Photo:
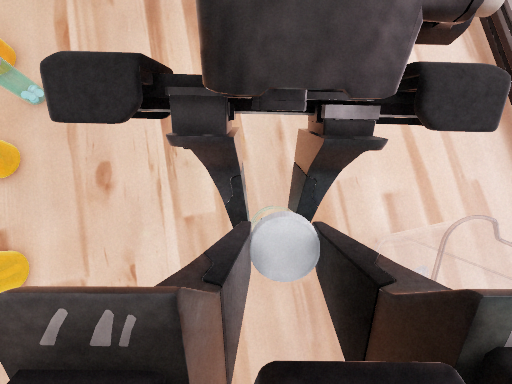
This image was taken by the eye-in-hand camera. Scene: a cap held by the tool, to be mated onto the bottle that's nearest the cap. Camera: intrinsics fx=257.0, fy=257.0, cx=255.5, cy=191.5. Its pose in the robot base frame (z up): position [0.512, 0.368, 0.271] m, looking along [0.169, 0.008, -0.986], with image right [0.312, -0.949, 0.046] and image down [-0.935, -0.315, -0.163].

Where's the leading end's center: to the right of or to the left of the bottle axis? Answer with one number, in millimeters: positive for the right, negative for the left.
1.2

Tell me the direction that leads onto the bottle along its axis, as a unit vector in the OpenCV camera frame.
[-0.05, 0.16, 0.99]

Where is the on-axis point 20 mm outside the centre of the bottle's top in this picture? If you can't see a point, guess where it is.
(284, 232)

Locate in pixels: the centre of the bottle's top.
(277, 232)

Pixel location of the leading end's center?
(283, 243)

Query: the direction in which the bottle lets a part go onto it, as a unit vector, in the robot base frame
[0.00, 0.00, -1.00]

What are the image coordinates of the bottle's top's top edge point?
(277, 205)

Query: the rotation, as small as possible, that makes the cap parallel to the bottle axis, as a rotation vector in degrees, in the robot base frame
[-3, 22, 0]

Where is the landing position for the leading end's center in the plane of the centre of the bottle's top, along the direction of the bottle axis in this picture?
(280, 242)

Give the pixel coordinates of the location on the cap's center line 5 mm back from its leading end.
(284, 248)

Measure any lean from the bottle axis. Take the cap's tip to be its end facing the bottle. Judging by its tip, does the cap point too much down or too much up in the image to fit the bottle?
up

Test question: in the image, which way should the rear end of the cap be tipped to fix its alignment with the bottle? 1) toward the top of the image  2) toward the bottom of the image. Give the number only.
1

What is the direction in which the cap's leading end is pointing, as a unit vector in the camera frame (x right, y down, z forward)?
[0.03, -0.22, 0.98]

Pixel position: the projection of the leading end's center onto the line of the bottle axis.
(280, 232)

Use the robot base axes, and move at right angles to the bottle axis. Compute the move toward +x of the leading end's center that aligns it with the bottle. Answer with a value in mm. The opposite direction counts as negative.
3.4

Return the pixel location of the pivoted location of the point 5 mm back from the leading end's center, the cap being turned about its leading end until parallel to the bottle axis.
(285, 243)

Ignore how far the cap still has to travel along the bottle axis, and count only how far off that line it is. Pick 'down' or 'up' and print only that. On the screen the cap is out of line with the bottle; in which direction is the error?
down

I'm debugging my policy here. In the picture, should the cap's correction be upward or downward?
Upward

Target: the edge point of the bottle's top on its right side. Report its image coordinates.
(304, 232)
